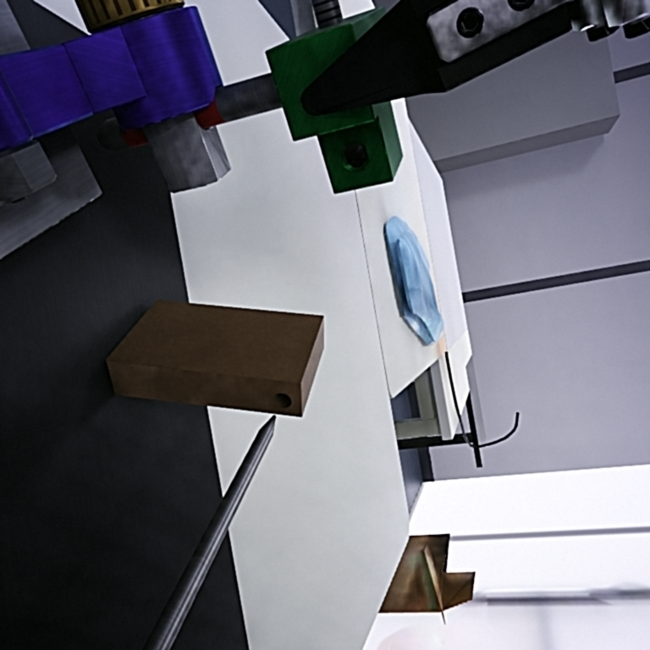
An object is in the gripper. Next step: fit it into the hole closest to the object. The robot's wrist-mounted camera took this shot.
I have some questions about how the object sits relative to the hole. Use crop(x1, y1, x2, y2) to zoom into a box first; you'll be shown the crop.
crop(200, 350, 340, 490)
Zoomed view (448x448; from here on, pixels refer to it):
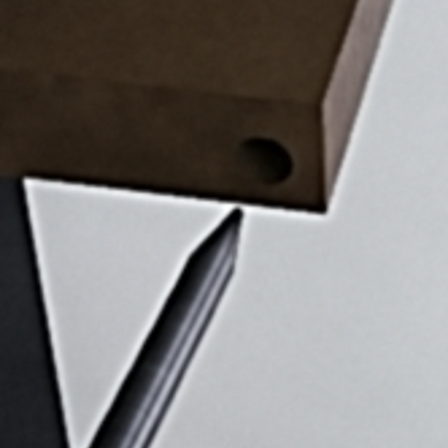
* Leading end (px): (239, 210)
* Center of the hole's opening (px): (263, 161)
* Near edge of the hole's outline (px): (271, 139)
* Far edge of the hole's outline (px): (255, 182)
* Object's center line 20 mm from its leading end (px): (185, 315)
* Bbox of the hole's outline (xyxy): [233, 137, 293, 184]
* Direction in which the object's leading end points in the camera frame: [0.18, -0.38, 0.91]
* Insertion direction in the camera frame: [0.18, -0.53, 0.83]
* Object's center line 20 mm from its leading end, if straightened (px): (189, 343)
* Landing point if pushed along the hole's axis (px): (250, 180)
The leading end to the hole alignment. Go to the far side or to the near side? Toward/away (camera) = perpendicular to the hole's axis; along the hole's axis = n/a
Near side
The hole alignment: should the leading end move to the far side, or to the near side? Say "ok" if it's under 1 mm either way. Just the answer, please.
Near side
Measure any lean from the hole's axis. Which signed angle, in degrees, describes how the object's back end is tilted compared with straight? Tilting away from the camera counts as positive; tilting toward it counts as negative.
-9°
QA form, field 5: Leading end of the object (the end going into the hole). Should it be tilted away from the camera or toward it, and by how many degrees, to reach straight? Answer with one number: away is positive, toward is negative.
-9°
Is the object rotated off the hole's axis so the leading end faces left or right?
Right
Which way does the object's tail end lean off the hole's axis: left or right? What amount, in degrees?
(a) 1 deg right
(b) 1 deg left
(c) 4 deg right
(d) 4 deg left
d
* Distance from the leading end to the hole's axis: 3.5 mm
